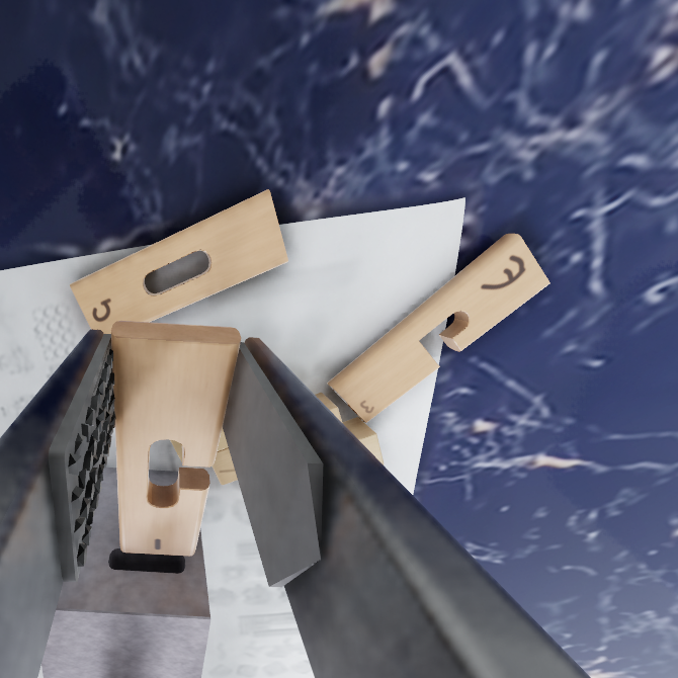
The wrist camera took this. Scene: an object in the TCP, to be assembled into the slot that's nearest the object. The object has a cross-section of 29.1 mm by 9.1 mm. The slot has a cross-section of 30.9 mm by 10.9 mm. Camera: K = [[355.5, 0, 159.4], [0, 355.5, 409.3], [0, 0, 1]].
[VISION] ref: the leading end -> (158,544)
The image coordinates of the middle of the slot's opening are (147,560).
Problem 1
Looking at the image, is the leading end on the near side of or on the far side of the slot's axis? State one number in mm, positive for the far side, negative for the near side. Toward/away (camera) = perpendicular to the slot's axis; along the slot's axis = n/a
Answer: -2

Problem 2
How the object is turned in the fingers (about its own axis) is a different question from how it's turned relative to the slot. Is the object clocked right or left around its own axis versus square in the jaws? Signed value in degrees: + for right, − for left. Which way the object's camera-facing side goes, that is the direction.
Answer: -1

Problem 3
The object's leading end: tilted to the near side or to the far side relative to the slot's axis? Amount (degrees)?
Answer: far side, 15°

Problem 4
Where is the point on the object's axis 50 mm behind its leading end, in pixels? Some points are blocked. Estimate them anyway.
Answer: (165,454)

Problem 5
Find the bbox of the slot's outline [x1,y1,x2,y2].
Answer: [108, 548, 185, 573]

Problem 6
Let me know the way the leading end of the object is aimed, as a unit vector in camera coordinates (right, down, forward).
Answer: [-0.05, 0.77, 0.63]

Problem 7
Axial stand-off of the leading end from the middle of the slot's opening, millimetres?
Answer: 11 mm

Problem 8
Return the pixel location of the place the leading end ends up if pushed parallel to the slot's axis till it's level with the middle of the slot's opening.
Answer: (156,565)

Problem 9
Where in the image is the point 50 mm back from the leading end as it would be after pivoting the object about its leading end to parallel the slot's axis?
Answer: (165,429)
